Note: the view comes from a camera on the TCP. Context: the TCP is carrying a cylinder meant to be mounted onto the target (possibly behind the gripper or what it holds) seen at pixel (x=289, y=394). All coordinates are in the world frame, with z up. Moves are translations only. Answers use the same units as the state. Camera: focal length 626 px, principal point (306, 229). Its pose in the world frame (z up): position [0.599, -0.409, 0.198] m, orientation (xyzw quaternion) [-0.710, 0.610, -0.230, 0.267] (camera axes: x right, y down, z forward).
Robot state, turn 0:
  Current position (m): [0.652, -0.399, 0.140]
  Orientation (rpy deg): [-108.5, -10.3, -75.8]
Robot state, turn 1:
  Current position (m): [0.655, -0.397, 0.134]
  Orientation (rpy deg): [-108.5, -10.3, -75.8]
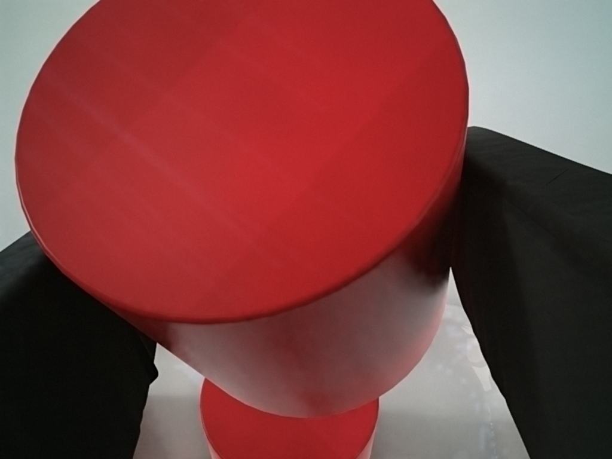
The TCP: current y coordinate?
-0.397

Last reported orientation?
[-108.5, -10.3, -75.8]

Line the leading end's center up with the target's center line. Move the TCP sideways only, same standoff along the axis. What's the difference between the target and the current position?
[0.009, 0.006, 0.000]
